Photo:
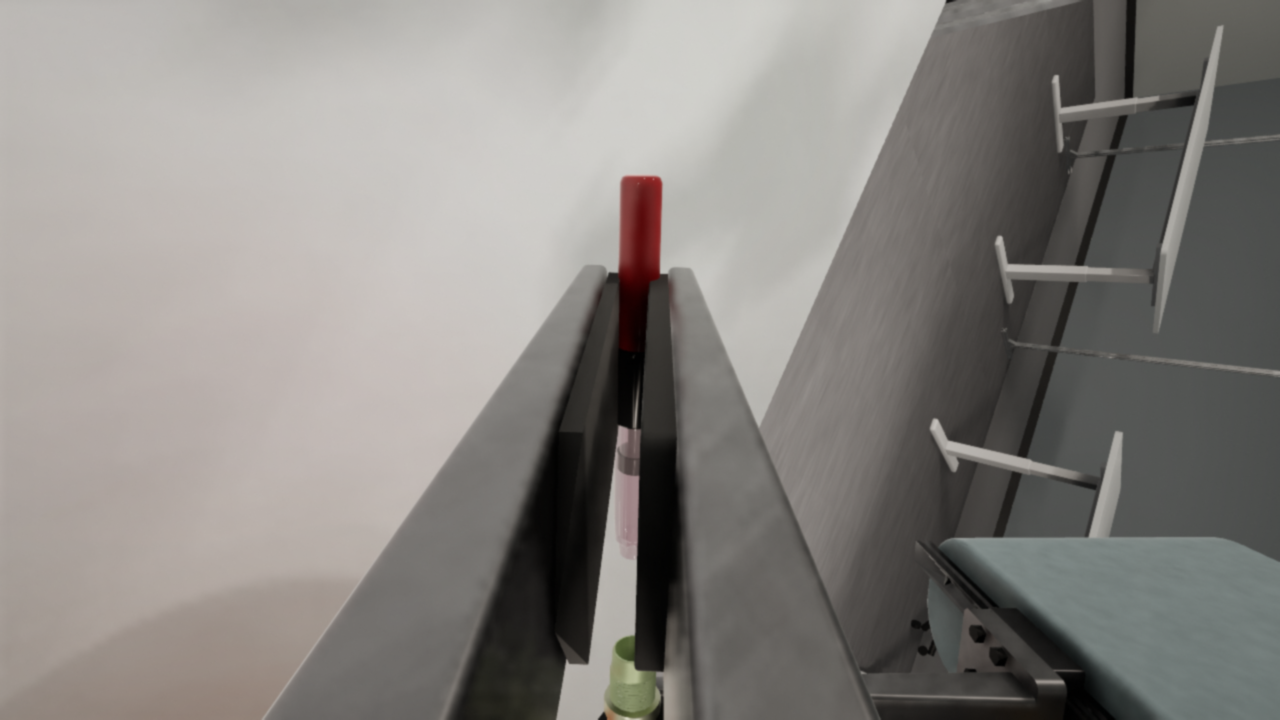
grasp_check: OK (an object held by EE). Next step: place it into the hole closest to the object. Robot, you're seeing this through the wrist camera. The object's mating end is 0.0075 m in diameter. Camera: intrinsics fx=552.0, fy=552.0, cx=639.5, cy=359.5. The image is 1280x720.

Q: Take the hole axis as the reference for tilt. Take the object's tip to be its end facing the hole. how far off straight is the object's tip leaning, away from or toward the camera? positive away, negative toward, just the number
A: +13°
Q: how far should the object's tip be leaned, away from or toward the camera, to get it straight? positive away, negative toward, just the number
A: -13°
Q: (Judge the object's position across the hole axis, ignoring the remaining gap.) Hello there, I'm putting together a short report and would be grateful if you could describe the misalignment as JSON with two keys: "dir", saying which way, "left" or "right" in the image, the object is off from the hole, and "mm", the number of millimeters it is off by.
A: {"dir": "left", "mm": 0.7}
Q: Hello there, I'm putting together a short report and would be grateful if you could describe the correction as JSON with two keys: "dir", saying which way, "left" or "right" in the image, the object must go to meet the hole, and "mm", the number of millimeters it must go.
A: {"dir": "right", "mm": 0.7}
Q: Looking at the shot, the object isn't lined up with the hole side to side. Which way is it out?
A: Left
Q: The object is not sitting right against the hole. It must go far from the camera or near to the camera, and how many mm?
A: Near to the camera, by 6.0 mm.
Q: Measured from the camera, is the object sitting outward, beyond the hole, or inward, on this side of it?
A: Outward
